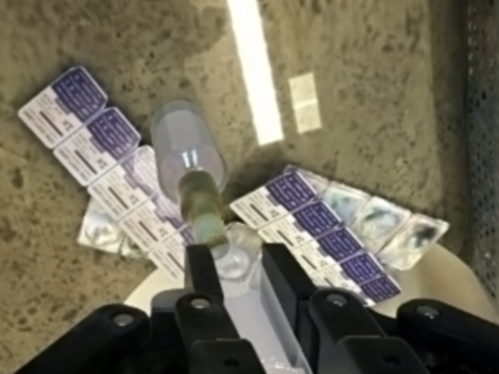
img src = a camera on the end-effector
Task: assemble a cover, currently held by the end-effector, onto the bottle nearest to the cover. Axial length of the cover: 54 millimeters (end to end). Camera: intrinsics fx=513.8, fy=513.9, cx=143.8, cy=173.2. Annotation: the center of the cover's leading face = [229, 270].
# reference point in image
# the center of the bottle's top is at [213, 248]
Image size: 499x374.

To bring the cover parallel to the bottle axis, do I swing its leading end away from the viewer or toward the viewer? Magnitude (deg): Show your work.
Leading end at [229, 270]
30 mm back along its center line: [250, 327]
If it were straight, that would be at [249, 334]
The difference has a component of 6.7 px toward the viewer
At about 2.7 px/mm, that's 6.7 / 2.7 = 2.5 mm
Its rear end leans asin(2.5 / 30) = 5° that way, so its leading end points away from the viewer
Final answer: toward, 5 deg

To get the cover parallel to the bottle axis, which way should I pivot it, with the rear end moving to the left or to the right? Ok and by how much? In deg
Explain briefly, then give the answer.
Leading end at [229, 270]
30 mm back along its center line: [250, 327]
If it were straight, that would be at [249, 334]
The difference has a component of 3.0 px to the right
At about 3.59 px/mm, that's 3.0 / 3.59 = 0.8 mm
Its rear end leans asin(0.8 / 30) = 2° that way, so its leading end points to the left
Final answer: left, 2 deg

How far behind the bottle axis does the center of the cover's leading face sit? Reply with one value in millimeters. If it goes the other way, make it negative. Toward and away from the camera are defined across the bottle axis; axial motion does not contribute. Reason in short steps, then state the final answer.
Leading end at [229, 270], bottle at [213, 248]
Gap along the axis ≈ 17.4 mm
Pushed straight on, it lands at [220, 242]
Its miss has a component of 4.6 px toward the viewer
Scale that way ≈ 2.28 px/mm
Offset = 4.6 / 2.28 = 2.0 mm
Final answer: -2.0
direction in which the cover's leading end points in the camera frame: [-0.04, -0.35, 0.94]
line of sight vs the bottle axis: 35 deg
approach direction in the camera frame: [-0.04, -0.43, 0.90]
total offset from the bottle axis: 3.7 mm
